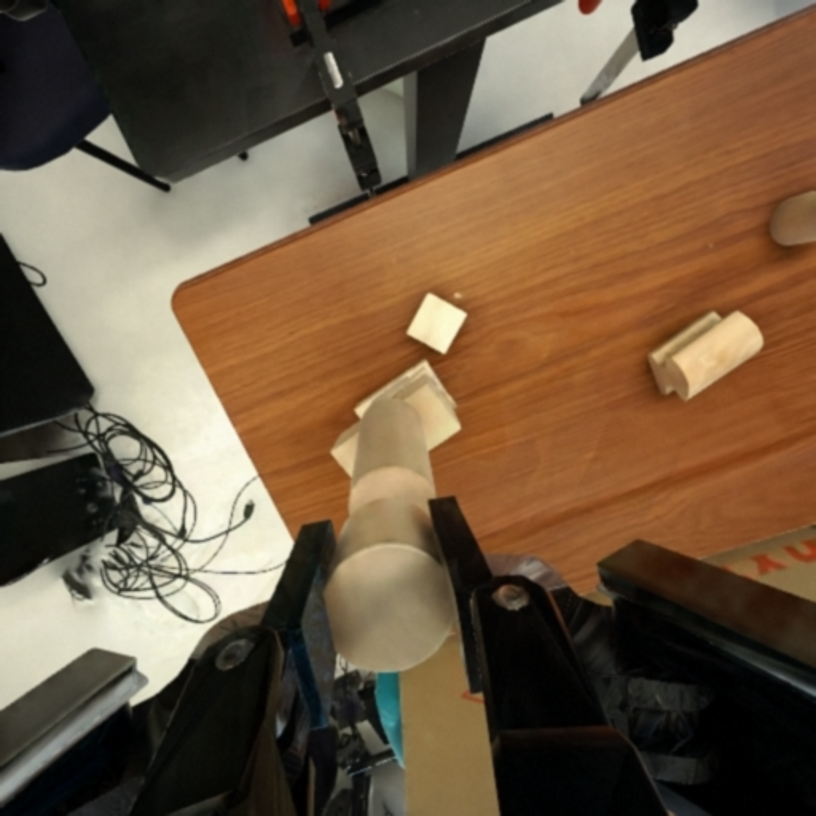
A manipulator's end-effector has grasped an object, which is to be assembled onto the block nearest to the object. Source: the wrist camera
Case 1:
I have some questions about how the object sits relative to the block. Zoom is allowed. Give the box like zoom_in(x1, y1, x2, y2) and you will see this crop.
zoom_in(240, 410, 510, 680)
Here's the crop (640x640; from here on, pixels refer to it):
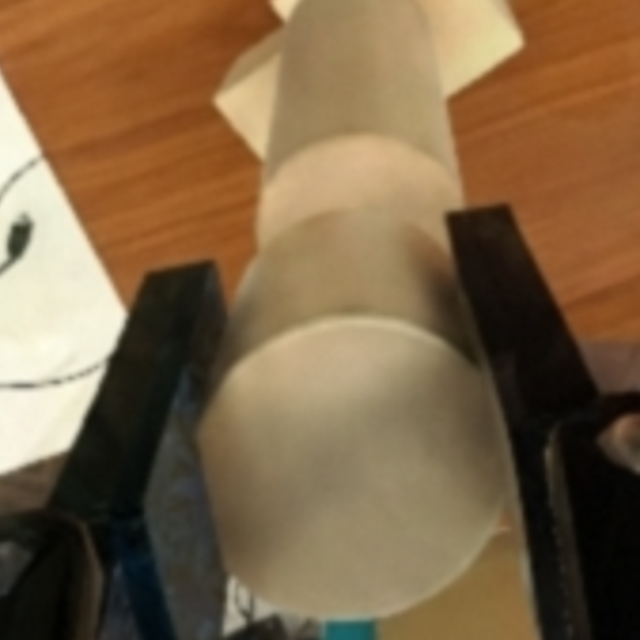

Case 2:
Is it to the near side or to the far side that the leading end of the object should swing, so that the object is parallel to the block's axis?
Near side

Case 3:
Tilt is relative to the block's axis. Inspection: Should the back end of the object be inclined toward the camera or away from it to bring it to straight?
The back end should be inclined 10° away from the camera.
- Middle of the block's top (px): [361, 233]
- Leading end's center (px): [351, 321]
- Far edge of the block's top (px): [351, 326]
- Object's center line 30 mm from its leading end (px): [351, 471]
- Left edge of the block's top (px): [253, 222]
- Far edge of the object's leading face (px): [340, 434]
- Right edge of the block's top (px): [468, 244]
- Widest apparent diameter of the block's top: 214 px
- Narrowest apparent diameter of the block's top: 191 px
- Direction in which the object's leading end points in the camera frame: [-0.05, -0.07, 1.00]
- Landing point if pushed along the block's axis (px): [360, 229]
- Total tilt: 11°
